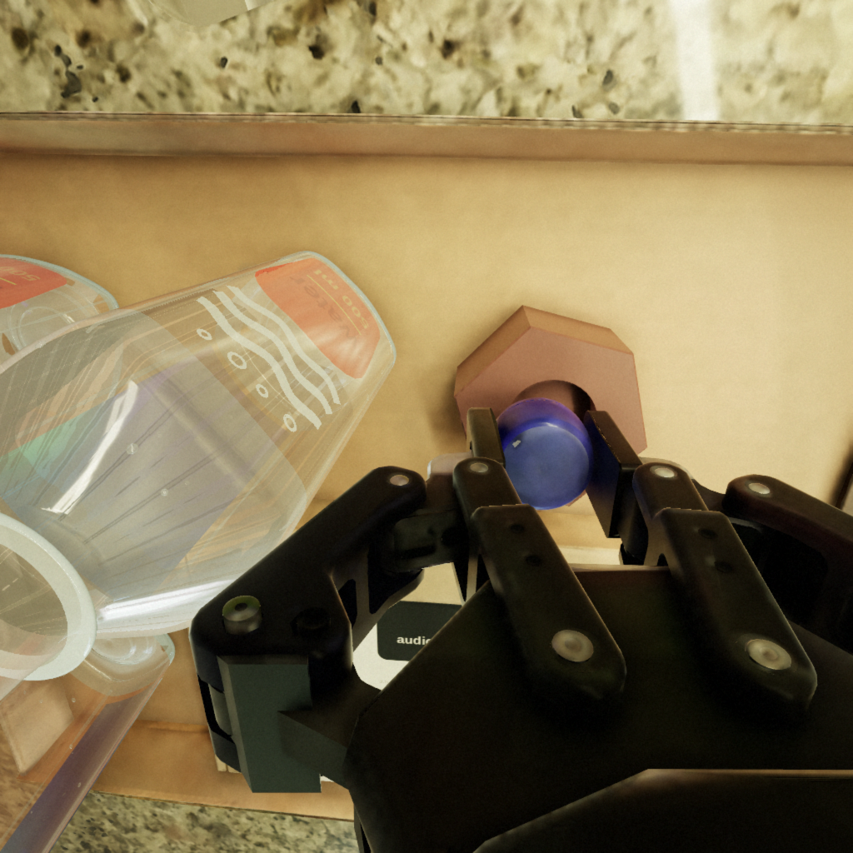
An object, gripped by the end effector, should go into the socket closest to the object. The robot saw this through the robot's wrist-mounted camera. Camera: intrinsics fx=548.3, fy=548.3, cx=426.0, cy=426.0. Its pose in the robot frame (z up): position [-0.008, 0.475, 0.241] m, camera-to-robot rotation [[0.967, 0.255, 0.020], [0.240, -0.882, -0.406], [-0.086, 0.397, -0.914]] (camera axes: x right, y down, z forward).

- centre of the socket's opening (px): x=551, y=422
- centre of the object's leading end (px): x=535, y=441
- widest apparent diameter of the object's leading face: 94 px
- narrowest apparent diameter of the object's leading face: 86 px
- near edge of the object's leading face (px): x=523, y=398
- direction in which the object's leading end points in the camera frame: [0.08, -0.31, 0.95]
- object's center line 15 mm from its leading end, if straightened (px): x=540, y=462
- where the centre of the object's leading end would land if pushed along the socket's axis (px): x=530, y=416
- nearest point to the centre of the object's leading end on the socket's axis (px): x=559, y=448
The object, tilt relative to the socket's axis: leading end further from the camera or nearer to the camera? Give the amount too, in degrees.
5° further
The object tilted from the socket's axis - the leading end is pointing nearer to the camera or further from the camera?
further
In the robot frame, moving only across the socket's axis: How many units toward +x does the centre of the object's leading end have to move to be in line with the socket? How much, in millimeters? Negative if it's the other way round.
8
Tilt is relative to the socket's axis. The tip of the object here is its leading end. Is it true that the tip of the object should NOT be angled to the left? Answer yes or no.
yes
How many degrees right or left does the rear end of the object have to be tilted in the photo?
2° left.
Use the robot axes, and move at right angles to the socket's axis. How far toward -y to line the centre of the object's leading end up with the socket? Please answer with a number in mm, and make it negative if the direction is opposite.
0
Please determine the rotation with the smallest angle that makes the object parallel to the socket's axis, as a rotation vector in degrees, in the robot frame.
[5, 1, 0]
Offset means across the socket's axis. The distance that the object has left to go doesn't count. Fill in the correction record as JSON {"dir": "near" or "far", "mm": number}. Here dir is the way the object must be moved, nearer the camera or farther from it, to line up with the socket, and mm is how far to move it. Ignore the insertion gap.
{"dir": "far", "mm": 4}
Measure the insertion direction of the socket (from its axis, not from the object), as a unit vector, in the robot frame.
[0.00, 0.00, -1.00]
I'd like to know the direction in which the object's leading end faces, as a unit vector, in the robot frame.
[0.01, -0.09, -1.00]
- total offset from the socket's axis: 8 mm
